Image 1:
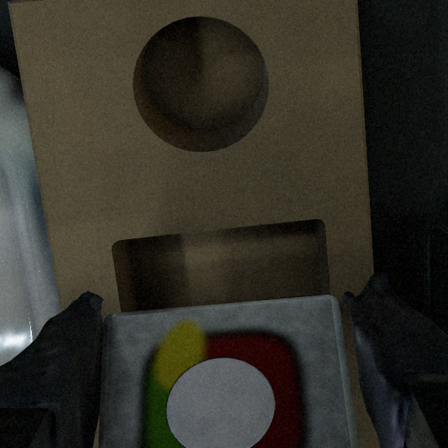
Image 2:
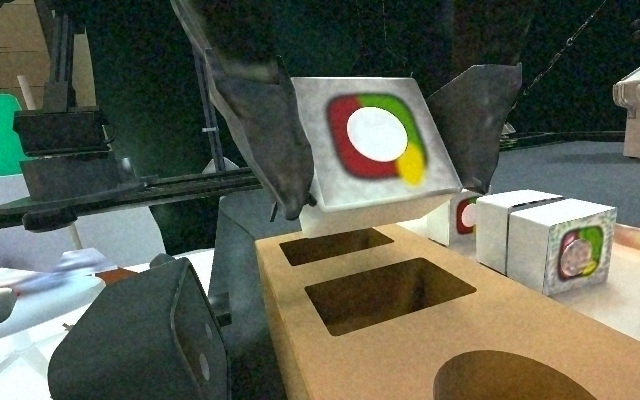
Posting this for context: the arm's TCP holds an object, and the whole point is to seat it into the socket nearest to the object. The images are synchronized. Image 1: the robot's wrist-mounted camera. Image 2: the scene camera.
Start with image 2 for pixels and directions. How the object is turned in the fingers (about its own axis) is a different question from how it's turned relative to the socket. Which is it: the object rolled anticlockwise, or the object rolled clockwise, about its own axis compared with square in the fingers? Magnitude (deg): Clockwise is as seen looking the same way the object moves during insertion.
Anticlockwise, 3.2 degrees
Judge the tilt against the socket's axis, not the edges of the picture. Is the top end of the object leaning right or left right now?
Left
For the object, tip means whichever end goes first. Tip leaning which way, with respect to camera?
Toward the camera.
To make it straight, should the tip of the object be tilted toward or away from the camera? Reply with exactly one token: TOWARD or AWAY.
AWAY
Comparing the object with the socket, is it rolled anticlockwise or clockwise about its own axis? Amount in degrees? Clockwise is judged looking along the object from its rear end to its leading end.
Anticlockwise, 0.4 degrees
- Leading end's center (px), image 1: [225, 334]
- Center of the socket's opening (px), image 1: [224, 289]
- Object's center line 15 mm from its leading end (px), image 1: [229, 417]
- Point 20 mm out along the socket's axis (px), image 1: [225, 333]
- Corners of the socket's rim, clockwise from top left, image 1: [110, 240], [324, 218], [333, 336], [127, 357]
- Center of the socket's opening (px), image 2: [386, 288]
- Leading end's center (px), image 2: [381, 216]
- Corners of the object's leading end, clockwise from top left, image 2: [320, 213], [467, 190], [422, 219], [303, 240]
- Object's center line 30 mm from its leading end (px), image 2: [350, 119]
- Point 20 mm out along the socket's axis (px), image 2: [381, 218]
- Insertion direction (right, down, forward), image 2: [0.10, 0.97, 0.23]
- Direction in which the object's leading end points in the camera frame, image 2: [0.23, 0.91, -0.34]
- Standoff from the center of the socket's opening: 20.6 mm
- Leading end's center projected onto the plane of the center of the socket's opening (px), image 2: [385, 289]
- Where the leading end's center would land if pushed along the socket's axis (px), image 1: [224, 288]
